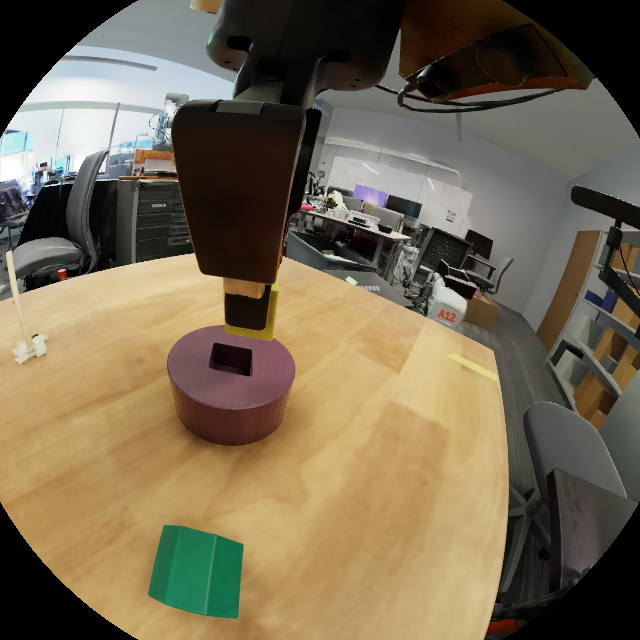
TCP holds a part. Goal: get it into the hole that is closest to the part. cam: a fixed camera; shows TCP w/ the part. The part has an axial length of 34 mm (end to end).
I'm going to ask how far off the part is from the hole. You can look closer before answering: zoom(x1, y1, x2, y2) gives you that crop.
zoom(170, 290, 330, 450)
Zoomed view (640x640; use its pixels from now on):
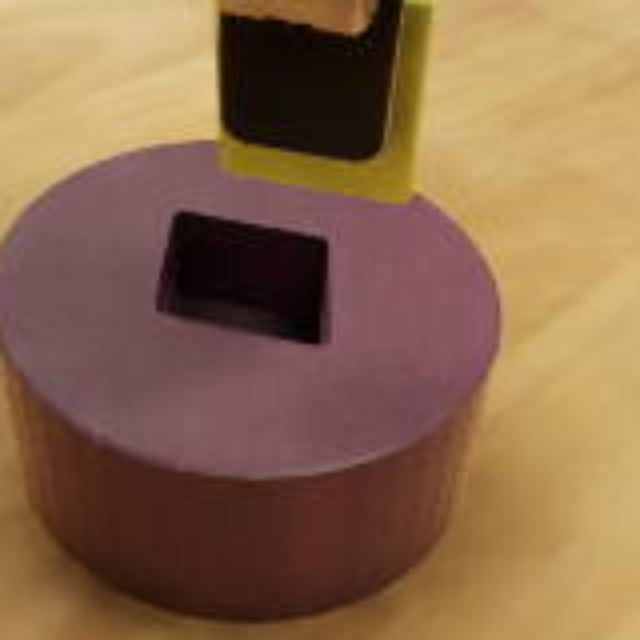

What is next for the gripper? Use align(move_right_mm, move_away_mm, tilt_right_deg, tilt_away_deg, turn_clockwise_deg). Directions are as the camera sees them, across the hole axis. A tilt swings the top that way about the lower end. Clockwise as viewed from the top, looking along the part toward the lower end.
align(-9.8, 6.6, 3, 10, 0)

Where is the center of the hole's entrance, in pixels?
(246, 274)

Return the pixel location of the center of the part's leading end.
(317, 127)

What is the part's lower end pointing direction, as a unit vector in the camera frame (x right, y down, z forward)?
[-0.21, 0.77, 0.61]

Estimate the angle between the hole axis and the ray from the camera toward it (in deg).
51 degrees

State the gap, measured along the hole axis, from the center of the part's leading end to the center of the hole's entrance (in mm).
34.8 mm

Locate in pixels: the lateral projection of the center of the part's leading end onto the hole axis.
(257, 100)
